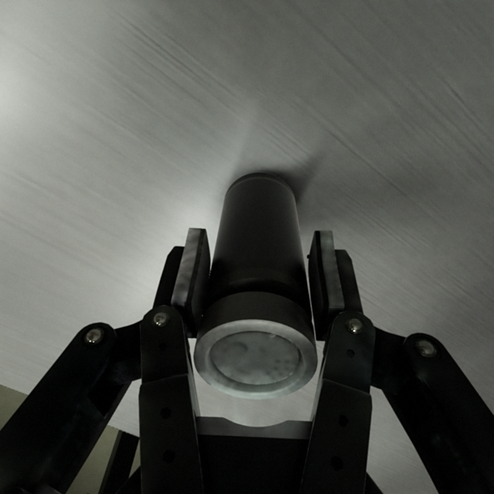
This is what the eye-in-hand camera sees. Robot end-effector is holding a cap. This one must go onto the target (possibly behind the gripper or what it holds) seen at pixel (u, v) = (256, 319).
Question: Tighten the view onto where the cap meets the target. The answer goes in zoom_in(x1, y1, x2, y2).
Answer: zoom_in(160, 210, 360, 410)
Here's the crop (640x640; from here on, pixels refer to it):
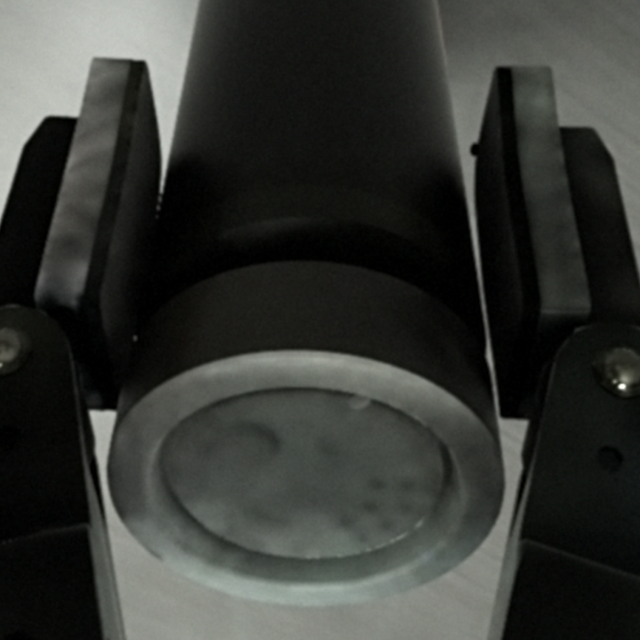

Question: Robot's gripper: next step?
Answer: It's lined up and straight, so guide it straight on.
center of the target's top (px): [310, 351]
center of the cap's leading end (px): [307, 395]
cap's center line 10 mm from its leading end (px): [305, 470]
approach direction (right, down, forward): [0.04, -0.57, 0.82]
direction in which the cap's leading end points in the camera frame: [0.05, -0.58, 0.81]
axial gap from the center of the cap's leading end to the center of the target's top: 6.4 mm
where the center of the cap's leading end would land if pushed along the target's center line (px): [308, 352]
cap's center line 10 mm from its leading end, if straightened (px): [306, 469]
